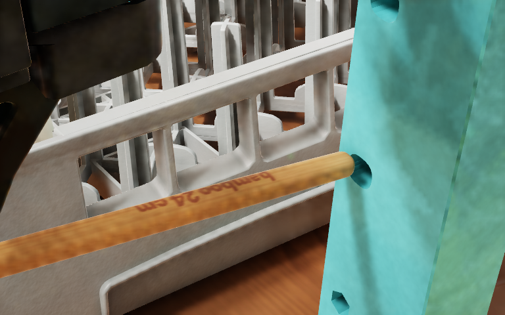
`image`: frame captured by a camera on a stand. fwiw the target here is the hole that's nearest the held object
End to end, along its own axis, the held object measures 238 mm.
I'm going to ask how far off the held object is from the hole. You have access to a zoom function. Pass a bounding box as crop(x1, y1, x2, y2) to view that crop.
crop(230, 90, 380, 240)
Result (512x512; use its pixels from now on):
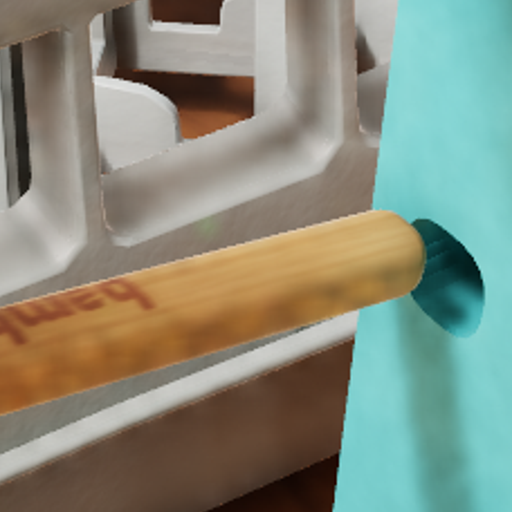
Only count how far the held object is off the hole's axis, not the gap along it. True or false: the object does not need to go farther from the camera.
True
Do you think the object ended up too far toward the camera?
No
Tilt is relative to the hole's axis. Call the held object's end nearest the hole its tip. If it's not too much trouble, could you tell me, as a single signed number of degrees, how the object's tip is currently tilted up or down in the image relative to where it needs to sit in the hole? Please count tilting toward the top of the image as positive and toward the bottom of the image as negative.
-6°
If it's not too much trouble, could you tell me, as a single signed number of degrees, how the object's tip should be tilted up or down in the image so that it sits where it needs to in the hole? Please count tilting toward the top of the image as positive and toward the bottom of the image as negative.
+6°
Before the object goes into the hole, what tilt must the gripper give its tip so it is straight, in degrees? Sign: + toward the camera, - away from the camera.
+7°
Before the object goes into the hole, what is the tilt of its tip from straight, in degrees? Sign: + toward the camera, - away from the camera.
-7°
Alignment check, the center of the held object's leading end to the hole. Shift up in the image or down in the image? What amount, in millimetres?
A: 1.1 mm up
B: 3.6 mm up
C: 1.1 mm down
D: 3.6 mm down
D
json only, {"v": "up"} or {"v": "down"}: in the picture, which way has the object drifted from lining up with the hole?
{"v": "up"}
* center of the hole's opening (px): (442,278)
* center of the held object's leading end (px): (401,249)
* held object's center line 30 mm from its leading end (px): (123,326)
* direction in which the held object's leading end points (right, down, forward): [0.79, -0.20, 0.58]
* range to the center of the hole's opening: 27.1 cm
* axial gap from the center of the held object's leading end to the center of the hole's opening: 1.1 mm
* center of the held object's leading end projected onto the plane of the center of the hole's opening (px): (412,244)
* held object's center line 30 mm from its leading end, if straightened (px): (114,374)
